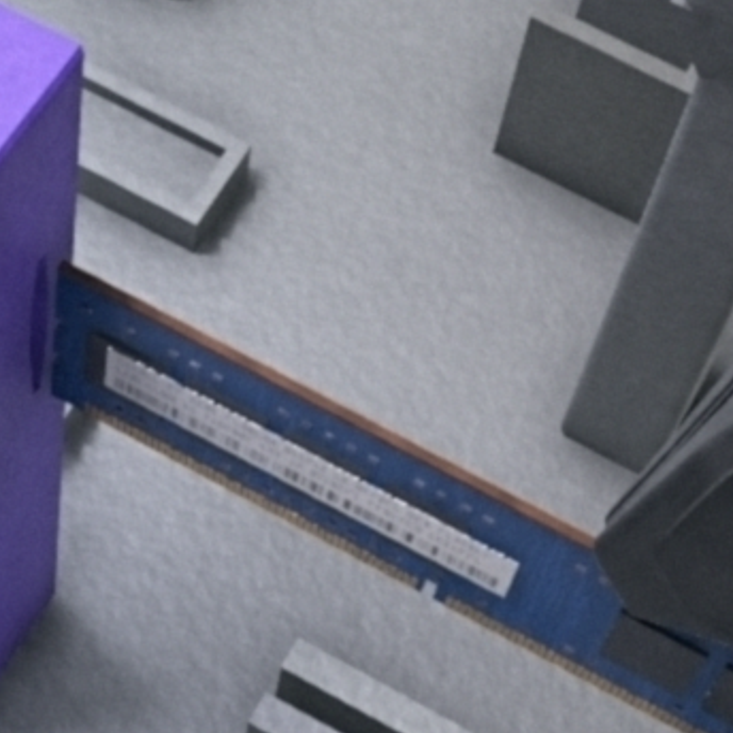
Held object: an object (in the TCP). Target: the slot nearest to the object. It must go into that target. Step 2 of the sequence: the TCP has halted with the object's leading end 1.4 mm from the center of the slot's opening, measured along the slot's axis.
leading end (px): (56, 329)
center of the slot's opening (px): (38, 327)
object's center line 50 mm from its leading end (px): (414, 519)
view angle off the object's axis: 76°
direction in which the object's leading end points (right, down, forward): [-0.87, -0.46, 0.16]
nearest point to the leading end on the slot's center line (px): (48, 333)
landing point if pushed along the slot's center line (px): (46, 324)
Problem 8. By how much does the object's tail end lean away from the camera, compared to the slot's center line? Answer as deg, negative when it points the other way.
1
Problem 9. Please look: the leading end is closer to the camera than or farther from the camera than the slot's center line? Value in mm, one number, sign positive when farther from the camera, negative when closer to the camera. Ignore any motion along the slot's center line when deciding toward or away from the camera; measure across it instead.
2.6
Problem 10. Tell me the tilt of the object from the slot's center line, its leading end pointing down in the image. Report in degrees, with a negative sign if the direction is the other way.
0
